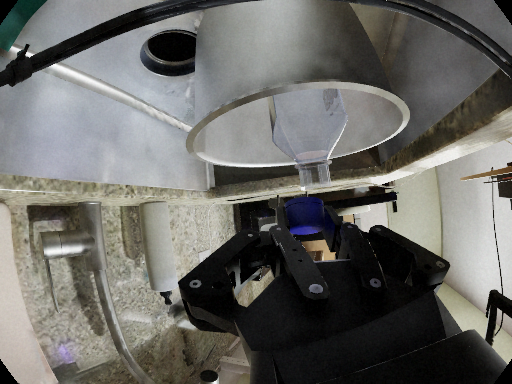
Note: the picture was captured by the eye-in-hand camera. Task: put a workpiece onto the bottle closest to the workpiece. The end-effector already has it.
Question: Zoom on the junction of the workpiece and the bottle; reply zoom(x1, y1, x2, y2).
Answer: zoom(250, 150, 360, 260)
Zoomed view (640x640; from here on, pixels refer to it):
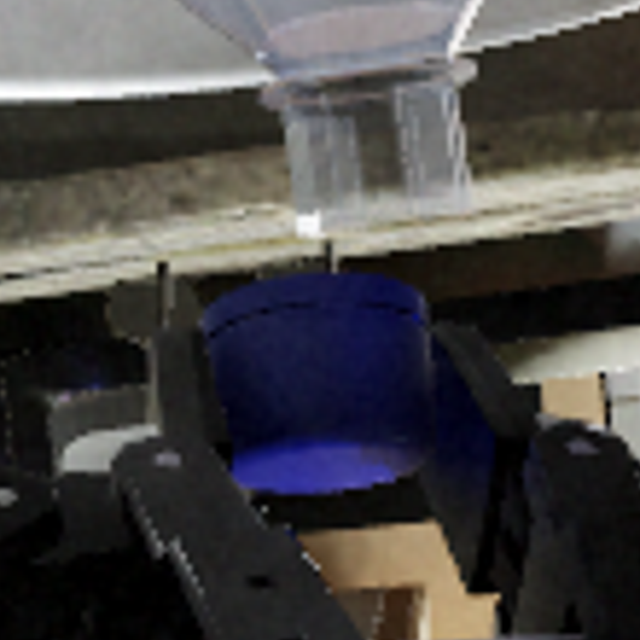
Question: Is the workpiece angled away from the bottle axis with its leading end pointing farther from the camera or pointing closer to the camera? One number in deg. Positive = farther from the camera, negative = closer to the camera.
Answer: 21
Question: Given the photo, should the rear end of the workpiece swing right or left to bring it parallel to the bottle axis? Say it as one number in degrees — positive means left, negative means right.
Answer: -1
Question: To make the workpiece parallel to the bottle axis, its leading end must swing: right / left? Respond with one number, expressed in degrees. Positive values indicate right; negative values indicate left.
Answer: -1
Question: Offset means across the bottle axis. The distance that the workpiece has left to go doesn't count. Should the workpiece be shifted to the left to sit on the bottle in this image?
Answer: No
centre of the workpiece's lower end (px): [313, 317]
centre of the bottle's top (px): [387, 225]
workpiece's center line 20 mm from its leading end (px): [323, 456]
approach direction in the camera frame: [-0.11, -0.99, 0.08]
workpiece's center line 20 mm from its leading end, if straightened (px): [328, 459]
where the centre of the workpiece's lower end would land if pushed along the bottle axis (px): [303, 233]
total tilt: 21 degrees
